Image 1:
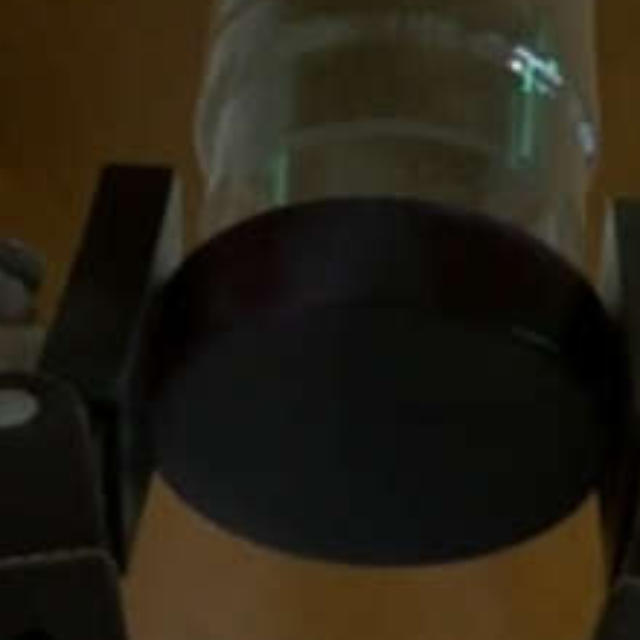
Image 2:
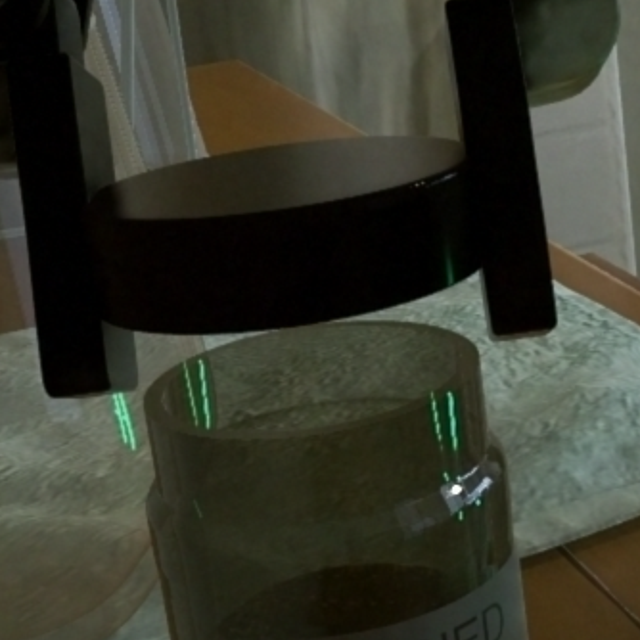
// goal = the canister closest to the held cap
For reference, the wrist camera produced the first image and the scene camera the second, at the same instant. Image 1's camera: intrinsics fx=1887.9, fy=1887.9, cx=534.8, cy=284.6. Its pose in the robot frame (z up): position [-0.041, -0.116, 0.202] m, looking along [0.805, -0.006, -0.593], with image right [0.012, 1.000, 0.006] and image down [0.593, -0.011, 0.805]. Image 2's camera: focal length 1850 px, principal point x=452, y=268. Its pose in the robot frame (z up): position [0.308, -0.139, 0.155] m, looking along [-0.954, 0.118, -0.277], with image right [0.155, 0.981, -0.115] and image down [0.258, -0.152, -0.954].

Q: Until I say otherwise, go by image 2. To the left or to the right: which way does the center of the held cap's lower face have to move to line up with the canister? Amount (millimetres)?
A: Right, 0.5 mm
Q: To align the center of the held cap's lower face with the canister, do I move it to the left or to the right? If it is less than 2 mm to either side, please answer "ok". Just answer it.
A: ok
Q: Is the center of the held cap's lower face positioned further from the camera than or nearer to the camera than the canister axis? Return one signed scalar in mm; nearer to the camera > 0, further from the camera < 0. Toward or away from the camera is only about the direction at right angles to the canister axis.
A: 0.6
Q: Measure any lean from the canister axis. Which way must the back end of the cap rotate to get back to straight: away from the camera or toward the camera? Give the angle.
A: Toward the camera, 3°
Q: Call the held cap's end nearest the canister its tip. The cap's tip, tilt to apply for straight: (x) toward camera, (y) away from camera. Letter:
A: y
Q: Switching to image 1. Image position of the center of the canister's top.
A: x=393, y=246
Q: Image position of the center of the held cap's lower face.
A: x=384, y=346
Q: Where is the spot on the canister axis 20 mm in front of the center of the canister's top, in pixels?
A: x=385, y=416
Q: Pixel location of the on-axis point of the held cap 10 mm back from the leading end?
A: x=379, y=431
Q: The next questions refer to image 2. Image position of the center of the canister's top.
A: x=312, y=375
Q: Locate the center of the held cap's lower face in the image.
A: x=293, y=279
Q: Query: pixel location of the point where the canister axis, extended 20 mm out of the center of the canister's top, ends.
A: x=287, y=205
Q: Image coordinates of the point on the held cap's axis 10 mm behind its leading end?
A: x=280, y=191
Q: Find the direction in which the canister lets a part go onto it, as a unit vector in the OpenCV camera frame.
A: [0.11, 0.95, 0.28]
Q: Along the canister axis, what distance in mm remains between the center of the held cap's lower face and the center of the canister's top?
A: 11.7 mm
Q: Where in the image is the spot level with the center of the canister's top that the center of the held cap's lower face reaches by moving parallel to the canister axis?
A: x=308, y=377
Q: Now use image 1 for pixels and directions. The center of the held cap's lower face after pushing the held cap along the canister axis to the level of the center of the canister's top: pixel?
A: x=389, y=250
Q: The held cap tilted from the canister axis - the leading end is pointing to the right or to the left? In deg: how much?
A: 0 degrees
